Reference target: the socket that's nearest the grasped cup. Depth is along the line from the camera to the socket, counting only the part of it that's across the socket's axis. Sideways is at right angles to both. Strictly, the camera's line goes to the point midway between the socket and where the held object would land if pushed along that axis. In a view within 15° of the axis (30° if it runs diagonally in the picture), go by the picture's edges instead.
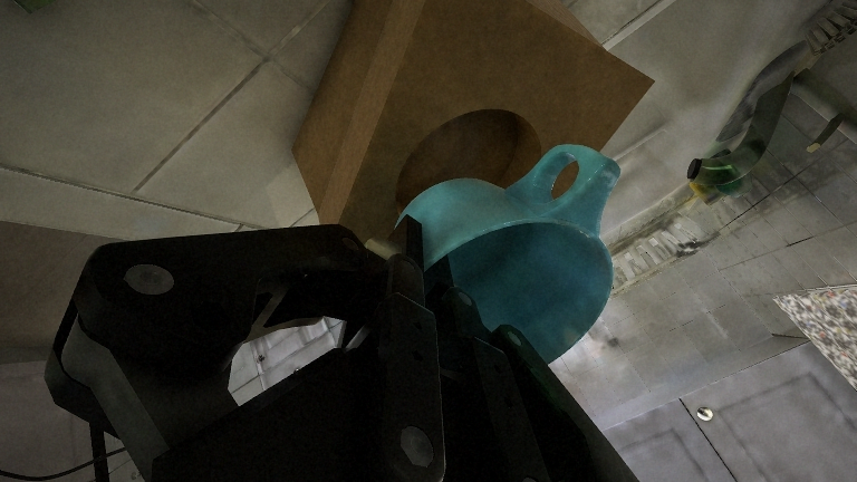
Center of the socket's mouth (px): (470, 184)
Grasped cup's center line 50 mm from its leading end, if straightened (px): (494, 307)
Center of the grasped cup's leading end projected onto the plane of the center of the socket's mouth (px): (447, 221)
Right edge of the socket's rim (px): (540, 141)
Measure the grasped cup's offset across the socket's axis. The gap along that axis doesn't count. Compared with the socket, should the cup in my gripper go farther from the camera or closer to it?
It should go closer to the camera.
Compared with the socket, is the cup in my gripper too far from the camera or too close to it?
It's too far from the camera.
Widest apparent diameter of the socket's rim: 160 px
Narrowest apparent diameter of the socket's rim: 114 px
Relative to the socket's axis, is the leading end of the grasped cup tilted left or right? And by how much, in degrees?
0 degrees
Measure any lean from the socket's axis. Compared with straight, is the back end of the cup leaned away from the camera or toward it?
Toward the camera
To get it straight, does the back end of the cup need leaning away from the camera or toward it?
Away from the camera
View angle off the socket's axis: 44 degrees
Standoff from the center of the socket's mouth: 9.2 mm
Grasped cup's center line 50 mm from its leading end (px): (488, 298)
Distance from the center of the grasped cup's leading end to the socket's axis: 25.8 mm
